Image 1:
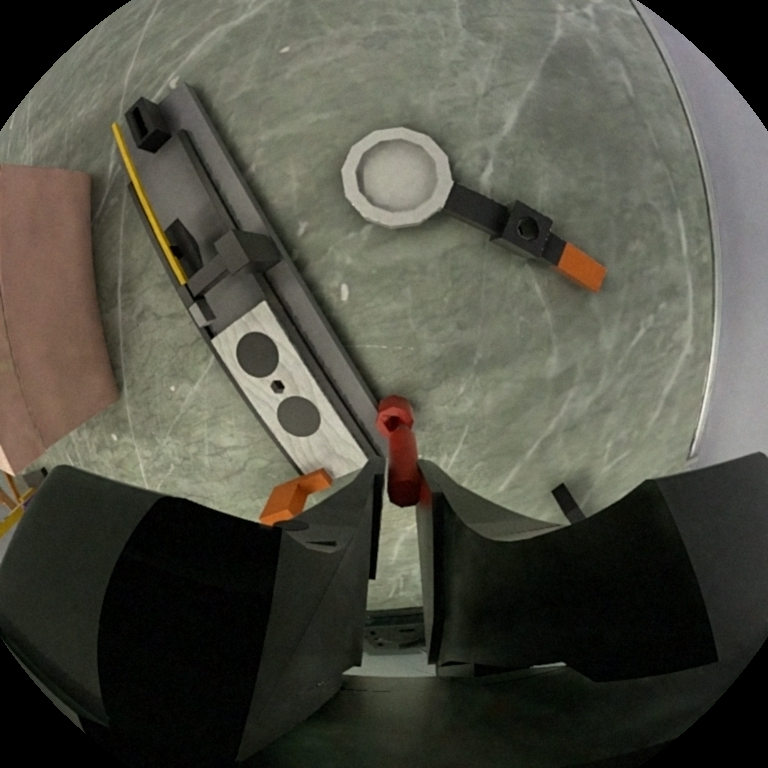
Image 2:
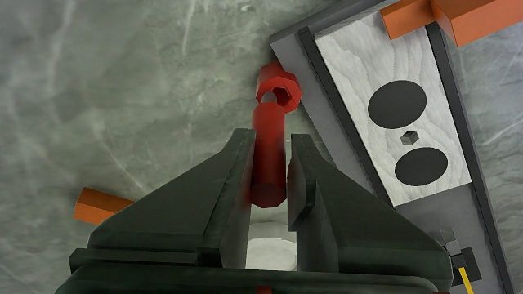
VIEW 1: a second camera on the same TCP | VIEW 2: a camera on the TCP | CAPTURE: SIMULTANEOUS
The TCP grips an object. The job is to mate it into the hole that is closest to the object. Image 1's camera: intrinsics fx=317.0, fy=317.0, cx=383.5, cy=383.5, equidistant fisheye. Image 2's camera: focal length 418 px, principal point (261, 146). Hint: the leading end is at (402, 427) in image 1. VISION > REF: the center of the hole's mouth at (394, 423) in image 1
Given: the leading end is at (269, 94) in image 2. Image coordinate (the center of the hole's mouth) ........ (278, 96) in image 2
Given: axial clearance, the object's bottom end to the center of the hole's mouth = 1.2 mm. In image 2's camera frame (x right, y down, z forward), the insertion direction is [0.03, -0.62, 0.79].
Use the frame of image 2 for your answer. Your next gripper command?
Tilt the object's tail end 4° towards the camera, pivoting on its leading end. Shift the object 4 mm right and 2 mm away from the camera. Then slide it straight in.
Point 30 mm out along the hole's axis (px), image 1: (394, 457)
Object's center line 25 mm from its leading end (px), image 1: (403, 452)
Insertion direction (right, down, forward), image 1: [0.04, -0.36, 0.93]
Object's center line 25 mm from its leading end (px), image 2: (268, 134)
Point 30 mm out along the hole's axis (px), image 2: (279, 140)
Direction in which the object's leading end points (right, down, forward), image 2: [0.03, -0.67, 0.74]
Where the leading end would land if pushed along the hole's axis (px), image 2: (269, 93)
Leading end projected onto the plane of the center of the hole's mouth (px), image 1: (402, 426)
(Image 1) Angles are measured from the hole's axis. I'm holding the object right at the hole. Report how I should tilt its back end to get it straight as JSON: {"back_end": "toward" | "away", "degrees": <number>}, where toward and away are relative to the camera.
{"back_end": "away", "degrees": 4}
